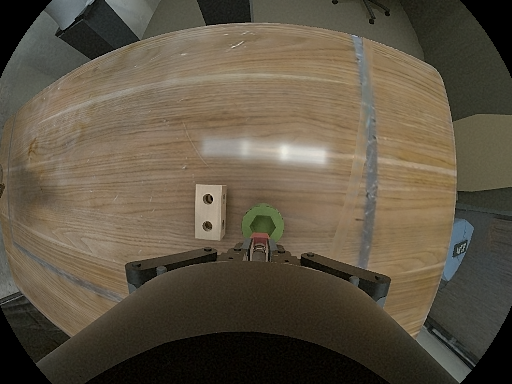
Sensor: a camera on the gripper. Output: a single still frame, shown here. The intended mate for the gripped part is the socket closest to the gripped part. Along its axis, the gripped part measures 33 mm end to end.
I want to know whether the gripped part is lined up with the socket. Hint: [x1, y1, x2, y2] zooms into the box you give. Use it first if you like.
[210, 190, 310, 290]
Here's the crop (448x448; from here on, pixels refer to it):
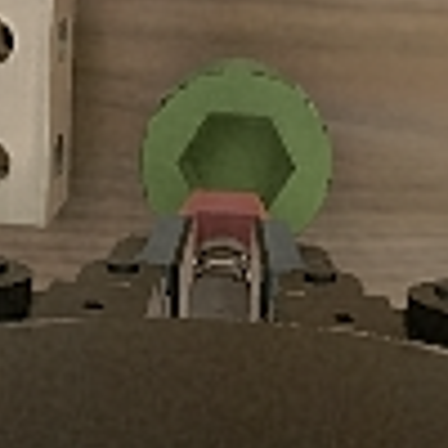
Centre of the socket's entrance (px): [236, 166]
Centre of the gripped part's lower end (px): [222, 239]
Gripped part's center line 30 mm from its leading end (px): [219, 302]
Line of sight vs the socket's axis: 12.6°
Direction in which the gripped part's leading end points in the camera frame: [0.04, -0.13, 0.99]

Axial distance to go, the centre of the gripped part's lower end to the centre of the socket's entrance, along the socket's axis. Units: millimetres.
Hard to tell from nearly end-on: probably 10 to 32 mm. A side view would settle it.
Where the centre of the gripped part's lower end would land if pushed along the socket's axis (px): [224, 211]

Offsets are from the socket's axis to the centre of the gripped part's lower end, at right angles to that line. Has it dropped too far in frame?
Yes

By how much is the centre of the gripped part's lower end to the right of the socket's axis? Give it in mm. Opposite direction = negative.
-3

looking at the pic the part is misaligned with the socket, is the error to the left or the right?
to the left
